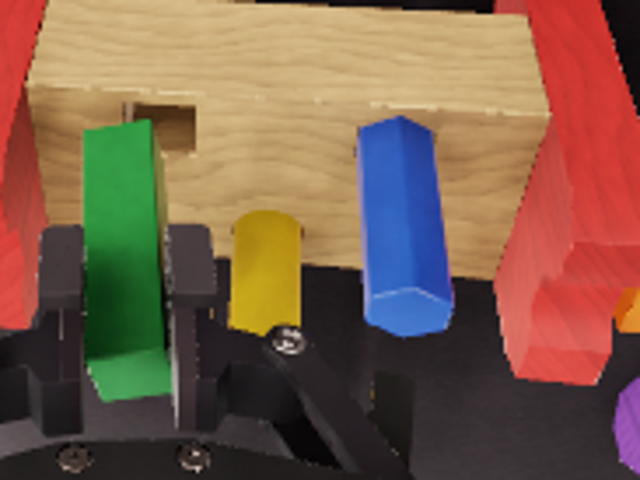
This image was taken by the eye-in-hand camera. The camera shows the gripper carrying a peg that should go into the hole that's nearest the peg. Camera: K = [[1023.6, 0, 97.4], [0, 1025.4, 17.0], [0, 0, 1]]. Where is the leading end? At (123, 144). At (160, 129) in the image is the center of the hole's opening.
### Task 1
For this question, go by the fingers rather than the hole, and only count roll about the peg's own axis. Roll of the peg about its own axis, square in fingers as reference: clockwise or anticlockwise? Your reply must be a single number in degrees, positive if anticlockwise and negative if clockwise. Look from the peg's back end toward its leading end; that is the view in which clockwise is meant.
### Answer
13
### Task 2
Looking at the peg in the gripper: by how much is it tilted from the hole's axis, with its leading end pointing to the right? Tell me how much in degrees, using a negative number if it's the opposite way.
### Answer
-9
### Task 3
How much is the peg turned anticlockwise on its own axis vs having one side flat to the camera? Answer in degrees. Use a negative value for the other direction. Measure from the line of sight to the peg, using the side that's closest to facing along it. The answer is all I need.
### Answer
11
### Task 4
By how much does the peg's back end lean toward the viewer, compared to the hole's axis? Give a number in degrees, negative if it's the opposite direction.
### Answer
1
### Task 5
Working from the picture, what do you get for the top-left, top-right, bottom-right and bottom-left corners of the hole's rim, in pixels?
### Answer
(123, 103), (195, 107), (195, 155), (126, 150)
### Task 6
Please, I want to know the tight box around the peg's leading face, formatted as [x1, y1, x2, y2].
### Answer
[81, 115, 164, 171]
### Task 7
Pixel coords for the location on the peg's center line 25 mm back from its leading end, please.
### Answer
(127, 241)
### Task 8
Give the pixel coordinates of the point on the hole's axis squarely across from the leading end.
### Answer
(157, 151)
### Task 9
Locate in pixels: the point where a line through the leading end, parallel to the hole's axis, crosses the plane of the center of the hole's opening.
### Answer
(127, 122)
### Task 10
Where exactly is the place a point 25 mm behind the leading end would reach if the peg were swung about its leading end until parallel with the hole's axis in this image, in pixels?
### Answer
(108, 240)
